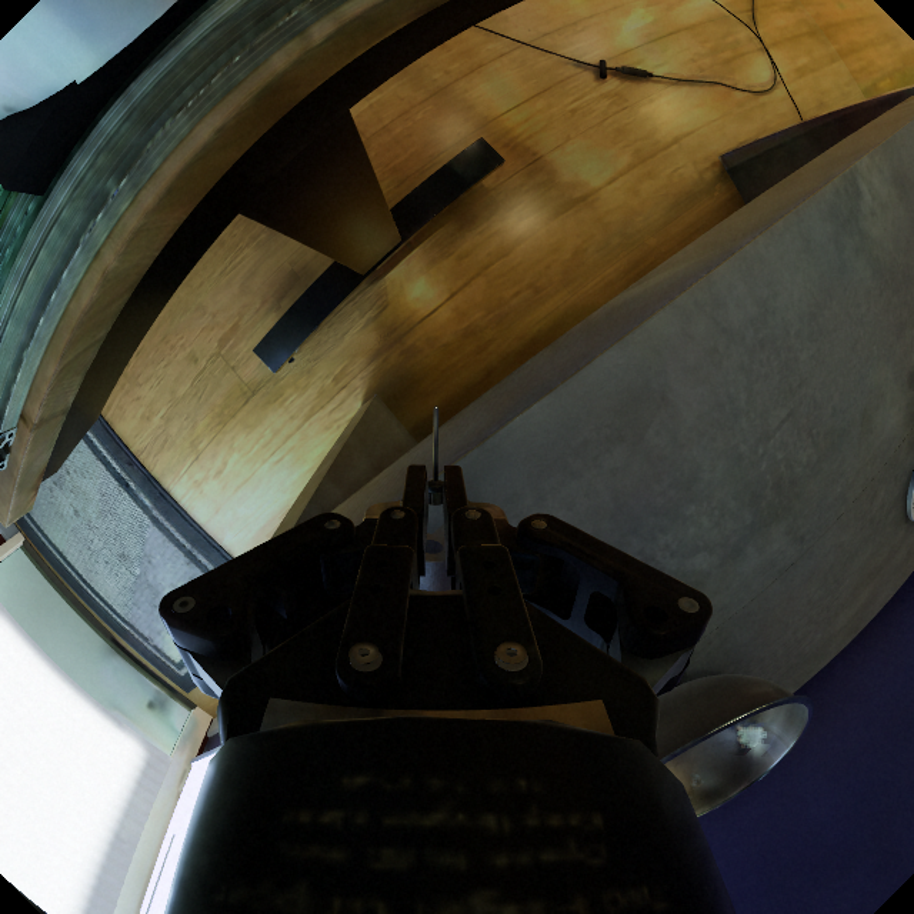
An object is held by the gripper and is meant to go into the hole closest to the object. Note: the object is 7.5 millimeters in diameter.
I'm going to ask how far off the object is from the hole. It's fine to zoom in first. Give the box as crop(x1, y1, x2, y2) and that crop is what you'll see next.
crop(360, 380, 550, 570)
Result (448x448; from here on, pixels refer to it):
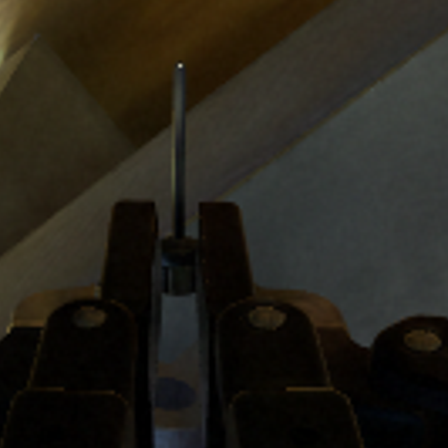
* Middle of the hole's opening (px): [166, 393]
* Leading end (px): [178, 287]
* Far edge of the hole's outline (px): [168, 377]
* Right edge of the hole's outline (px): [197, 397]
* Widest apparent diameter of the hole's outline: 62 px
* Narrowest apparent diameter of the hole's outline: 32 px
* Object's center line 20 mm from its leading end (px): [178, 174]
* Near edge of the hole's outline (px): [164, 409]
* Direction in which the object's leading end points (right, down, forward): [-0.03, 0.94, 0.35]
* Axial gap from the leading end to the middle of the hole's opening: 22.5 mm
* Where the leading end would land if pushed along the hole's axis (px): [163, 402]
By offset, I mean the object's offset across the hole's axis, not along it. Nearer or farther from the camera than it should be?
nearer
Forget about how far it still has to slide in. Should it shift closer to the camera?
No
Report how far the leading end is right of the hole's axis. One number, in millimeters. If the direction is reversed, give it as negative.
-0.4
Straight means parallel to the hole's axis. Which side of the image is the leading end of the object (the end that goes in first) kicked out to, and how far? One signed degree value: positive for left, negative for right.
-7°
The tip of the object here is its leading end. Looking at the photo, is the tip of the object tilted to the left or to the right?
To the right.
